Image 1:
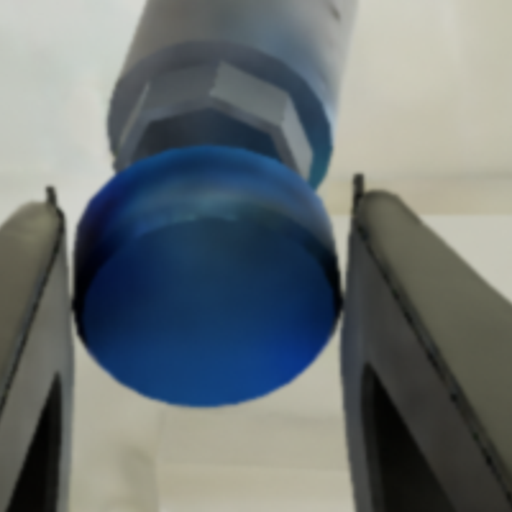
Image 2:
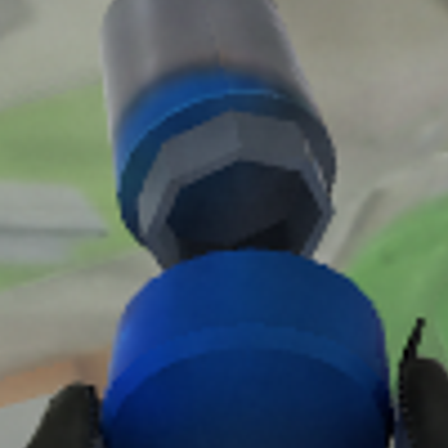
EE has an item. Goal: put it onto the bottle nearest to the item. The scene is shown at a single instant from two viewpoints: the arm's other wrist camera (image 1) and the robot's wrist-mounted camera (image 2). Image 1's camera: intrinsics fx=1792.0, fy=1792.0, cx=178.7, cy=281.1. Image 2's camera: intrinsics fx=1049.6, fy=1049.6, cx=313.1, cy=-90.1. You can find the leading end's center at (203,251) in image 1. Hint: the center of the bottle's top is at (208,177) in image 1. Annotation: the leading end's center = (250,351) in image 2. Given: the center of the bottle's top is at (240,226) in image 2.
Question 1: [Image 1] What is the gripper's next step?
Tilt the item's rear end 12° to the left, pivoting on its leading end. Shift the item 1.5 mm to the left and 2.0 mm away from the viewer. Then slide it straight on.
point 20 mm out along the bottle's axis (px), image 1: (176,297)
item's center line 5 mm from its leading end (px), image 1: (206,284)
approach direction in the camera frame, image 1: [0.17, -0.63, 0.76]
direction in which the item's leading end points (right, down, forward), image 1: [-0.04, -0.64, 0.76]
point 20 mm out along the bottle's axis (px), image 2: (281,382)
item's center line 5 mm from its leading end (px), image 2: (249,396)
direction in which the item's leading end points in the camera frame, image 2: [-0.04, -0.45, 0.89]
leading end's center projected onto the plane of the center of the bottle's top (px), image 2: (224,240)
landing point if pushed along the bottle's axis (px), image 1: (226,166)

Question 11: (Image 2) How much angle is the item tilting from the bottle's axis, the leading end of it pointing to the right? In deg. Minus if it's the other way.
12

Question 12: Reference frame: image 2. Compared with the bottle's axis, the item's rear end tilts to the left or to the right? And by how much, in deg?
12° left

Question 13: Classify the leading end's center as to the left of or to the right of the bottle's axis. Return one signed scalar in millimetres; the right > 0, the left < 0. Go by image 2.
-2.1
